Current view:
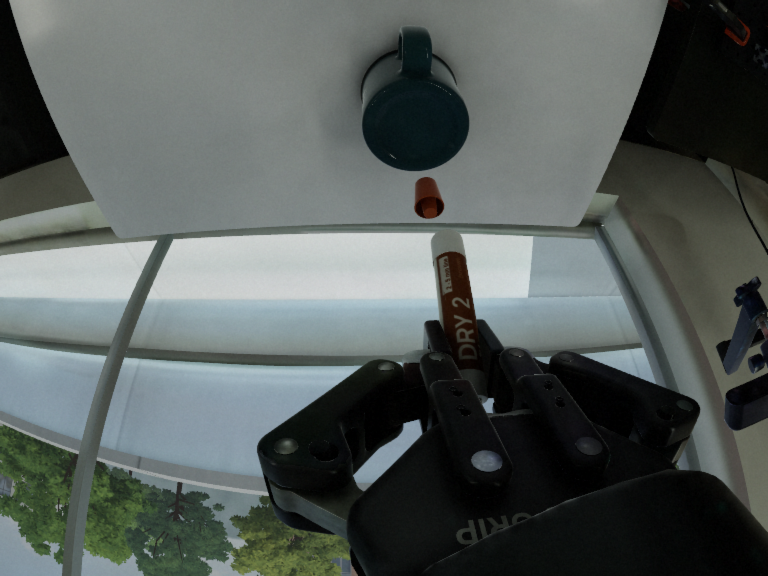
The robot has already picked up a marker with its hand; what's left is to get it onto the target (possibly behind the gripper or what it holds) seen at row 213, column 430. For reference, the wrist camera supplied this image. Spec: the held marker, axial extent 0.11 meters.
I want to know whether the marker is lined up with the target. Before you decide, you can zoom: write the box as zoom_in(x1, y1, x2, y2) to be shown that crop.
zoom_in(380, 190, 500, 310)
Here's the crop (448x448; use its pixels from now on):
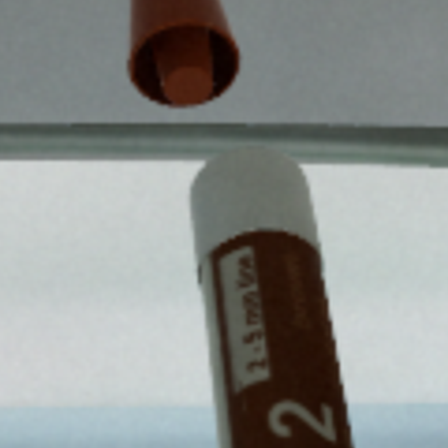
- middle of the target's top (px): (188, 87)
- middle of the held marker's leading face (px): (247, 187)
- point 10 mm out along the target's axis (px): (194, 128)
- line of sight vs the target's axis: 41°
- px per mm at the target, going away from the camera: 4.6
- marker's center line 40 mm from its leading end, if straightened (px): (287, 411)
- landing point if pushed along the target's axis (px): (223, 62)

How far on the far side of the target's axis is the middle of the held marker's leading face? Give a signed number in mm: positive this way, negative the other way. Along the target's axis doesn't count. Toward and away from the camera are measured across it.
-3.9

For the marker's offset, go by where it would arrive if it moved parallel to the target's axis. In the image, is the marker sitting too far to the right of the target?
Yes

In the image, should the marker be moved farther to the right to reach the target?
No
